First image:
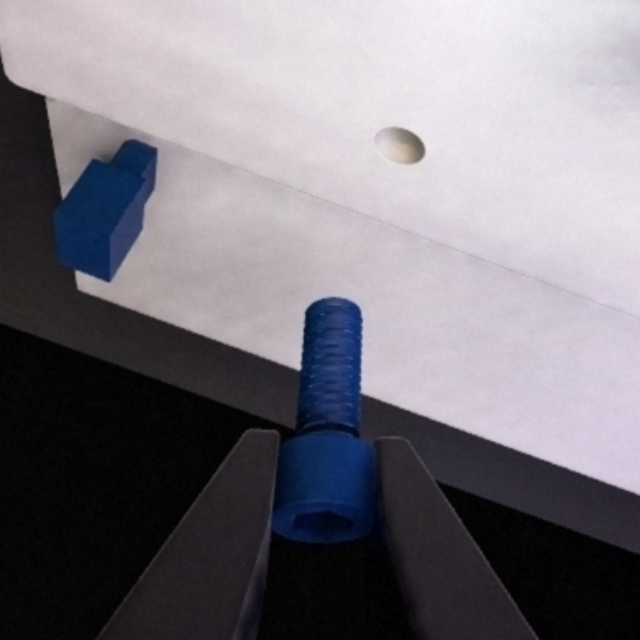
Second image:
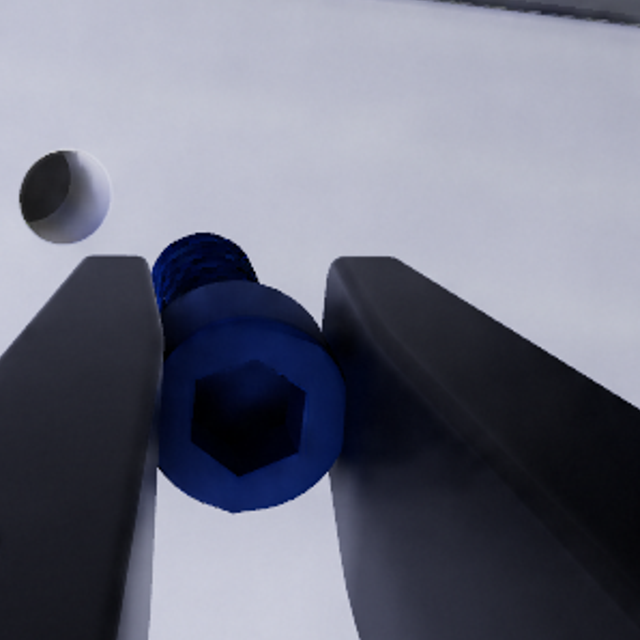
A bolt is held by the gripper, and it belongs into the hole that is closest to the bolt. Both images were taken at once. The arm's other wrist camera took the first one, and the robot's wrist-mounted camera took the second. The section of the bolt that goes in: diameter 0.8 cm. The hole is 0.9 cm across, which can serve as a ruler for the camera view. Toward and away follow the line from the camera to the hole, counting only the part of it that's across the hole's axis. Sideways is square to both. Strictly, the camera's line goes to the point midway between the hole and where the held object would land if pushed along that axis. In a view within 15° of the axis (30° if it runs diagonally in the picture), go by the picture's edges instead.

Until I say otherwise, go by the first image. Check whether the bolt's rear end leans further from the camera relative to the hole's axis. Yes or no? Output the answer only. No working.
No
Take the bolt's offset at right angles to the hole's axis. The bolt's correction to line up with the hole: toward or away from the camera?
Away
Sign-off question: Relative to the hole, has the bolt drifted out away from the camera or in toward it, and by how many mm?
In toward the camera, 1.7 mm
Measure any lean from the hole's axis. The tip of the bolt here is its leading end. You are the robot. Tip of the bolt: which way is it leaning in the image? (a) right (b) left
b
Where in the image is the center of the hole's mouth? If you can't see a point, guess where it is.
[399, 146]
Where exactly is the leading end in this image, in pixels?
[334, 314]
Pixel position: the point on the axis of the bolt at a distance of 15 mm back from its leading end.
[328, 413]
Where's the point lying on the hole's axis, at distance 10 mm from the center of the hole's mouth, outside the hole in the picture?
[384, 189]
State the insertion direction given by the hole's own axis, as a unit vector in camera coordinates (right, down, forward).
[0.25, -0.73, 0.64]
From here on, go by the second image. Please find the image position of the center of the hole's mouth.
[65, 197]
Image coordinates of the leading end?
[200, 281]
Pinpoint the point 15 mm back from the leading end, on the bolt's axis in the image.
[222, 345]
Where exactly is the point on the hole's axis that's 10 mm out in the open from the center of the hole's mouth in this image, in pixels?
[96, 212]
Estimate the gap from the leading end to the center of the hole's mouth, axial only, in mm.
35.4
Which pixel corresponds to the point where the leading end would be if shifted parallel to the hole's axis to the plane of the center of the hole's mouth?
[72, 214]
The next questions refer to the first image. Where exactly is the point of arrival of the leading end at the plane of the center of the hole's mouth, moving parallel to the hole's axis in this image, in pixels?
[396, 139]
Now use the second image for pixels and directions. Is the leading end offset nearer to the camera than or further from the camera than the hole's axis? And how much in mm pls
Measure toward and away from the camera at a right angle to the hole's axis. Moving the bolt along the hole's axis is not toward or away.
1.4 mm further
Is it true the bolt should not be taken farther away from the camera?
Yes
